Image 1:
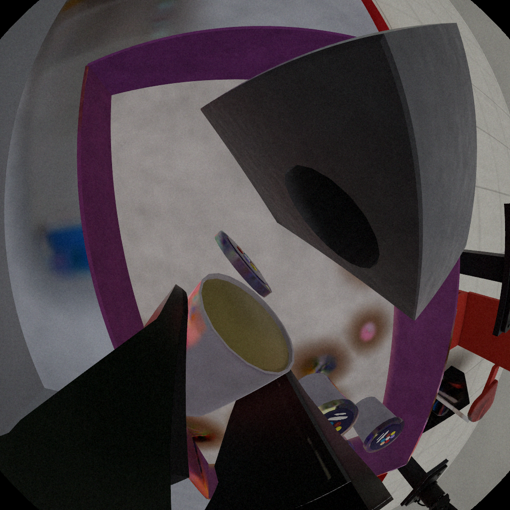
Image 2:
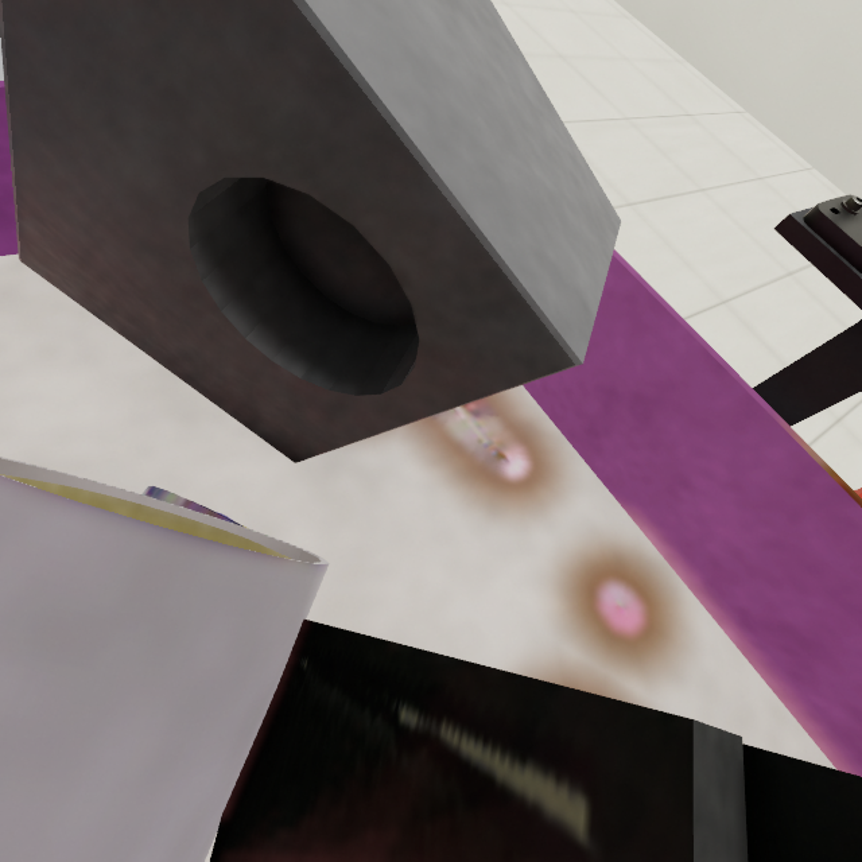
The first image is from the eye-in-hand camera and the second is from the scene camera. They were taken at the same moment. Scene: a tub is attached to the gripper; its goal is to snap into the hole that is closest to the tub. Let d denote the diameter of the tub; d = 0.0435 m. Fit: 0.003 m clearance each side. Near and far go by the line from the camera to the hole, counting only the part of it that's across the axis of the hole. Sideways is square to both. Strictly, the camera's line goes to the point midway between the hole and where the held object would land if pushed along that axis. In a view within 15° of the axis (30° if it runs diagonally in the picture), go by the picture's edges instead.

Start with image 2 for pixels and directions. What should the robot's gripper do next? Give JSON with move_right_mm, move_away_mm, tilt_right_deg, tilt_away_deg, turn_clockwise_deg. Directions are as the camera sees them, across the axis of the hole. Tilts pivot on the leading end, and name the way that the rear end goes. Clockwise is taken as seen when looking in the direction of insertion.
{"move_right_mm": -3.8, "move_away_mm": 8.7, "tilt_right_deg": -13, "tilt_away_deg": -12, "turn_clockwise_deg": 0}
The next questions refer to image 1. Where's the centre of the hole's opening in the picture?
(328, 219)
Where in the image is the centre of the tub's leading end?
(251, 319)
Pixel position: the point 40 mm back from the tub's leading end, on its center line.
(189, 371)
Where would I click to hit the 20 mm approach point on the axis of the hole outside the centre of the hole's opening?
(290, 253)
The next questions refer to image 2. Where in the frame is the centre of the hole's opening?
(303, 308)
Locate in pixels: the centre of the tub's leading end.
(169, 511)
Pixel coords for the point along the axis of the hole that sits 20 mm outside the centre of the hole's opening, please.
(244, 378)
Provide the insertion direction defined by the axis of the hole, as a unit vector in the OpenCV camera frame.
[0.37, -0.76, 0.53]
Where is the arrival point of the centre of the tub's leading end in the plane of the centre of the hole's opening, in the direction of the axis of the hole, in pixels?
(337, 301)
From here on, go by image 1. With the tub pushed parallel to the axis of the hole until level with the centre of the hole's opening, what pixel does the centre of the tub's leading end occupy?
(346, 234)
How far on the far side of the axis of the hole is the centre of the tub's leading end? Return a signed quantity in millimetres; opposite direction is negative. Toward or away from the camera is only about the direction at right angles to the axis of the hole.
-4.0
